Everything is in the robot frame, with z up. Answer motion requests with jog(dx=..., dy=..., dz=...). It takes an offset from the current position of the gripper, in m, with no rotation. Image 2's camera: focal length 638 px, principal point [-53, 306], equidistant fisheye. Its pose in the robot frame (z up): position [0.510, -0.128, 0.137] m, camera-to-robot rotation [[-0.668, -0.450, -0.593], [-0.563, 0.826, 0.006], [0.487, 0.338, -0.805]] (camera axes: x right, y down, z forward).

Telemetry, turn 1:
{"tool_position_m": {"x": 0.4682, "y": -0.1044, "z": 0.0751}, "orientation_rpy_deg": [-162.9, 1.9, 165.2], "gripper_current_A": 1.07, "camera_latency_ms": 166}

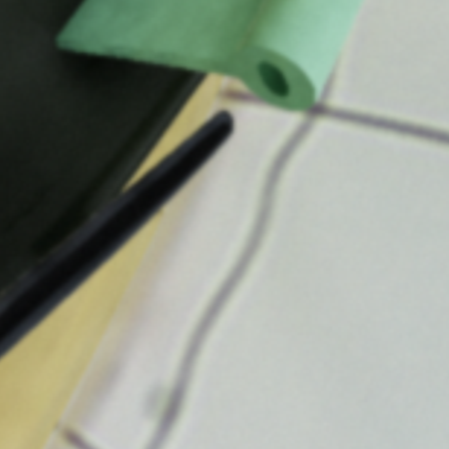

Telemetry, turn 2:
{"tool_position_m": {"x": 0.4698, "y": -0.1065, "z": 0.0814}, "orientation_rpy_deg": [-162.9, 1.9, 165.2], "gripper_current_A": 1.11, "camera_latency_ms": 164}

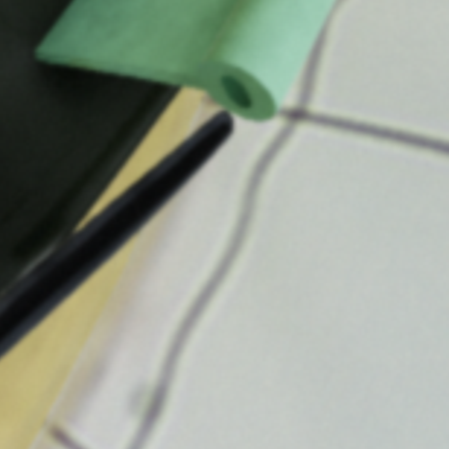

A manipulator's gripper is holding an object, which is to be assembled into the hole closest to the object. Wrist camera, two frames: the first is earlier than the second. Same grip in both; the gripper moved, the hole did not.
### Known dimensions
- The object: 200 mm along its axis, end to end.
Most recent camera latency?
164 ms
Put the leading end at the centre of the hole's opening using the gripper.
jog(dx=-0.0028, dy=-0.0070, dz=-0.0041)
